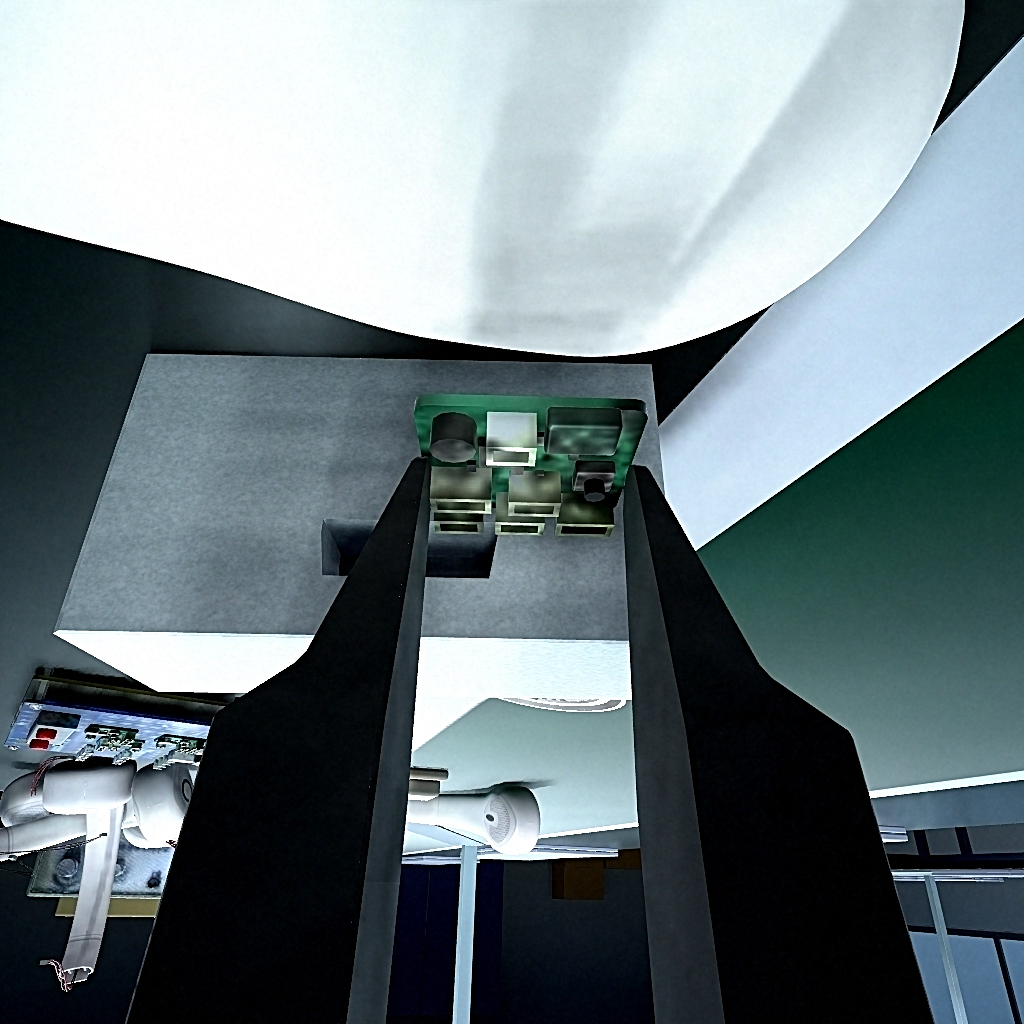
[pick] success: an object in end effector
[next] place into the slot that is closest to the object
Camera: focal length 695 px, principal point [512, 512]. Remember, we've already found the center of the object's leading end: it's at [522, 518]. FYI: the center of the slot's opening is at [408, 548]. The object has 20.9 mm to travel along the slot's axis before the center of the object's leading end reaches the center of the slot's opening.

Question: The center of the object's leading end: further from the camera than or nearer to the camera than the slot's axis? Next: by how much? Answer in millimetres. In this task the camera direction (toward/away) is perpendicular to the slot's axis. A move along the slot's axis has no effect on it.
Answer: 8 mm nearer
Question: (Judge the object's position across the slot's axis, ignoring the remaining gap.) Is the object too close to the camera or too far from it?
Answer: Too close
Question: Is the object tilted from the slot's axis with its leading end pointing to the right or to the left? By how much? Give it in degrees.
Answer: 1° left
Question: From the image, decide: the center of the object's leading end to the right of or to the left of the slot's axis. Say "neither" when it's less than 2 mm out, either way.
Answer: right
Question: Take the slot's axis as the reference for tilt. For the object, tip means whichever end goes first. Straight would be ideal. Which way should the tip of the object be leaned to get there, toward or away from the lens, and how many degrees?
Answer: Toward the lens, 2°
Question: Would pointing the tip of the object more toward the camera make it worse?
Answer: No
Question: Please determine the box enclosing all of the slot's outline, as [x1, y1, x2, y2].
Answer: [321, 519, 497, 578]
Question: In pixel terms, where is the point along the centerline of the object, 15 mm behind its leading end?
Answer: [528, 459]
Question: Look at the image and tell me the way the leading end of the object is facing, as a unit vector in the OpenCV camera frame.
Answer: [-0.03, 0.44, 0.90]
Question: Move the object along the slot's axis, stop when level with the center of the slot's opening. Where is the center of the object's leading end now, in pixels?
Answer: [518, 580]
